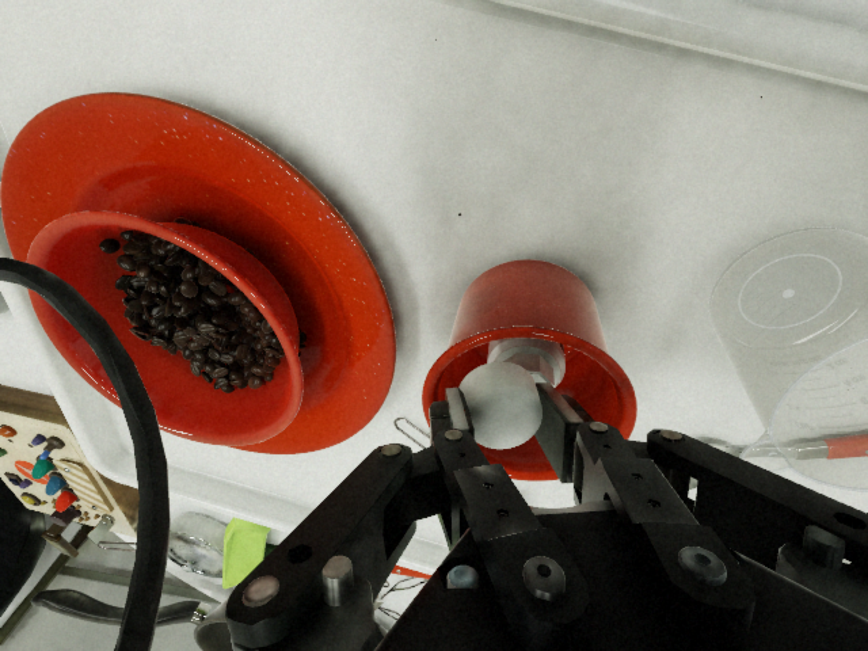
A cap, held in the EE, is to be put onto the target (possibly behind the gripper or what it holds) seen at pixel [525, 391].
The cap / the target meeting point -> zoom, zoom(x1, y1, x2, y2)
zoom(400, 240, 590, 430)
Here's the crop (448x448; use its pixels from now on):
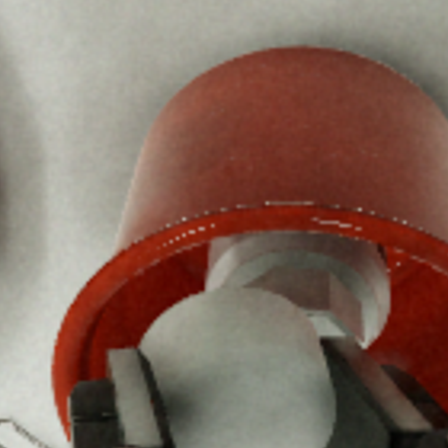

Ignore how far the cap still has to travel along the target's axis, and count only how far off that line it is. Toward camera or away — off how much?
14.9 mm toward the camera.

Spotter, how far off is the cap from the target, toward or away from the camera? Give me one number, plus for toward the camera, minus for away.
+14.9 mm

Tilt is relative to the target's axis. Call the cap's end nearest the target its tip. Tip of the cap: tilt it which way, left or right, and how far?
15° to the right

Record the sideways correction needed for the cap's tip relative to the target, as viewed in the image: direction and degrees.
Right, 15°

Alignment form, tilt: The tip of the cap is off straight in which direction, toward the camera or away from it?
The tip is off straight by 6° away from the camera.

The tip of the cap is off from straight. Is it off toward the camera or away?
away
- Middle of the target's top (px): (296, 357)
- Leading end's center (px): (227, 366)
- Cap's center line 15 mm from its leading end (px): (245, 425)
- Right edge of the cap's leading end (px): (320, 359)
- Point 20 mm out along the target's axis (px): (295, 435)
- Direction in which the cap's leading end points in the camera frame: [-0.06, -0.46, 0.88]
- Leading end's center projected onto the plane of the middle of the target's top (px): (234, 293)
